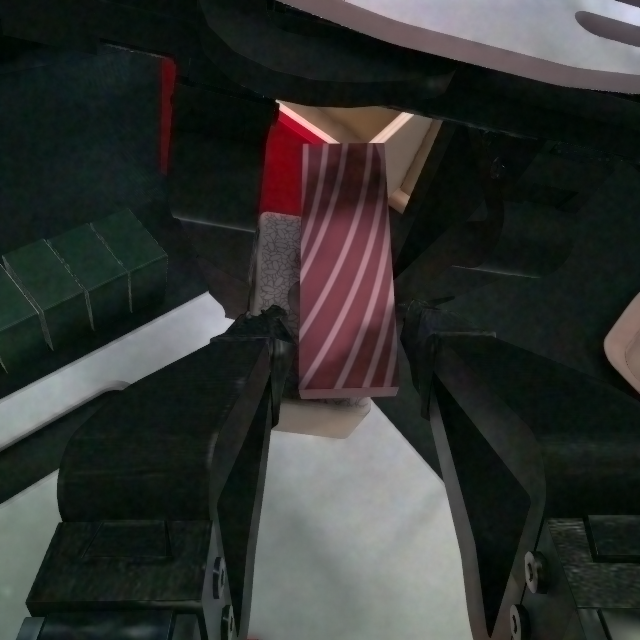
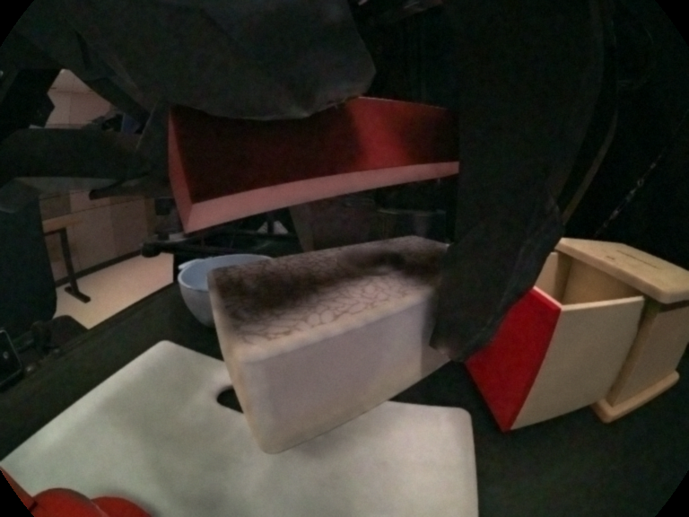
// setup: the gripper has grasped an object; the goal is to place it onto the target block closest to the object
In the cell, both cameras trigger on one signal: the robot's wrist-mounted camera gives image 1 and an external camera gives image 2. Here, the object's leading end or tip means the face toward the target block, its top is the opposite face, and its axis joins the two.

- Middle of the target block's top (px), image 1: [313, 297]
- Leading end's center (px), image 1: [346, 271]
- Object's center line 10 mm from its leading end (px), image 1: [346, 253]
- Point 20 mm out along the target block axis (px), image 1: [330, 258]
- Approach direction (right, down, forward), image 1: [-0.24, 0.51, 0.83]
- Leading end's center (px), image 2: [388, 179]
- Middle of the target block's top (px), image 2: [371, 254]
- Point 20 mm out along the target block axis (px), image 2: [374, 164]
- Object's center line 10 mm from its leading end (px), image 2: [374, 132]
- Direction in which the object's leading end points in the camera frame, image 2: [0.26, 0.96, 0.14]
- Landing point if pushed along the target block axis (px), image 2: [384, 261]
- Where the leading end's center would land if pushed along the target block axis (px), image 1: [331, 303]

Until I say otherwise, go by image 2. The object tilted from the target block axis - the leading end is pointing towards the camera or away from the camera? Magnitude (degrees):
6 degrees towards

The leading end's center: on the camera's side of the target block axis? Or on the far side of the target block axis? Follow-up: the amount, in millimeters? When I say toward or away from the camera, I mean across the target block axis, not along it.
4.9 mm to the camera's side

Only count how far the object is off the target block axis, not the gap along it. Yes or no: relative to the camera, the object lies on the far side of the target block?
No

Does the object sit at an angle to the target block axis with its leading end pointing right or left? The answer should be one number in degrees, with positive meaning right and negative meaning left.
17
